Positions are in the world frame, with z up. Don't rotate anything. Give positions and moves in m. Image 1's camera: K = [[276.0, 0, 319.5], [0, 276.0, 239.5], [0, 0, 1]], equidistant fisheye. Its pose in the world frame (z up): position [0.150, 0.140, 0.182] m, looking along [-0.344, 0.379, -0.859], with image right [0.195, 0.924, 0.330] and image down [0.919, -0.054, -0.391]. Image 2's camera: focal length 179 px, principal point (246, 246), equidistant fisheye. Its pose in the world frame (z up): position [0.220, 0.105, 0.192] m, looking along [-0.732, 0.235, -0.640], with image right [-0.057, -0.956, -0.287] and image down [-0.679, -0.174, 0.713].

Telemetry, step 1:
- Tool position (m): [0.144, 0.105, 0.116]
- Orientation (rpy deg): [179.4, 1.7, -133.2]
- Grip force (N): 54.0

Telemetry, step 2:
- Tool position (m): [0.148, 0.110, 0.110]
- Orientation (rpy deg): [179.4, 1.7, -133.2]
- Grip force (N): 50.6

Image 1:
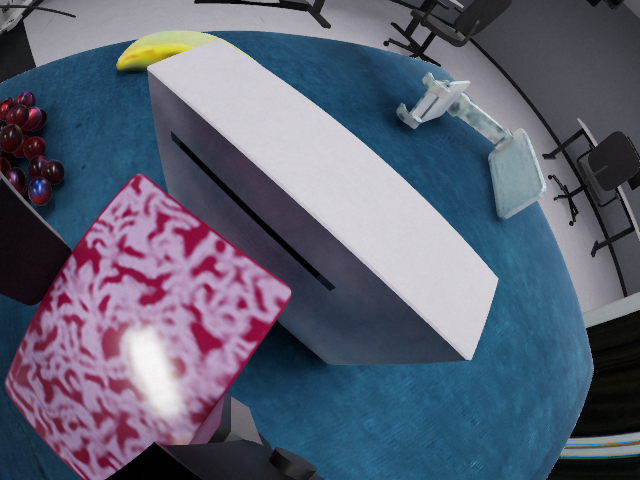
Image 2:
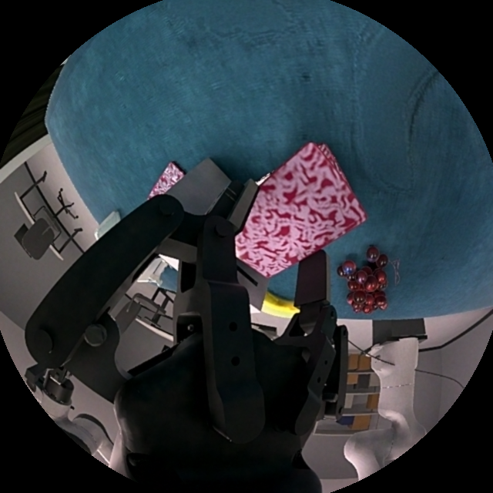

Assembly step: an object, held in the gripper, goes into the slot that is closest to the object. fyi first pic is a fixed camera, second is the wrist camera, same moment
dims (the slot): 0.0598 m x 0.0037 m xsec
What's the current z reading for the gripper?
0.110
